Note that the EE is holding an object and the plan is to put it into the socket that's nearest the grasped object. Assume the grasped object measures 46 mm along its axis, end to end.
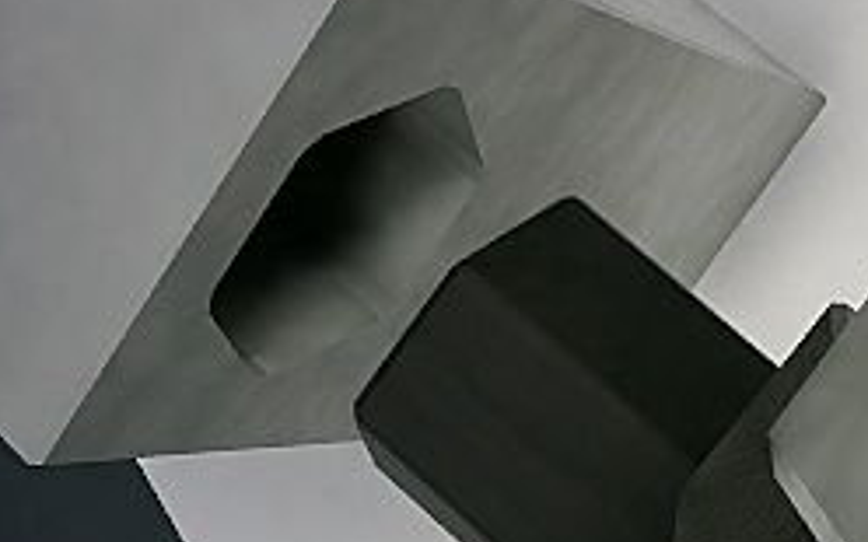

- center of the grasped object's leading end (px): (466, 324)
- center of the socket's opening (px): (354, 234)
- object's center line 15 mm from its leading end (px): (639, 477)
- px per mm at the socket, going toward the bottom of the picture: 15.3
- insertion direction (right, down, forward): [-0.73, -0.62, 0.29]
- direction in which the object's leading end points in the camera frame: [-0.75, -0.64, 0.17]
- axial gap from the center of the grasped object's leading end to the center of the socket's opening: 10 mm
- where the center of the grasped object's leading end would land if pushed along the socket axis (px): (359, 230)

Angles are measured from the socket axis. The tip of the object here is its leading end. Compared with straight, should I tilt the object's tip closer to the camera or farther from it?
Farther from the camera.

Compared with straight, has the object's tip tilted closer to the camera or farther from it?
Closer to the camera.
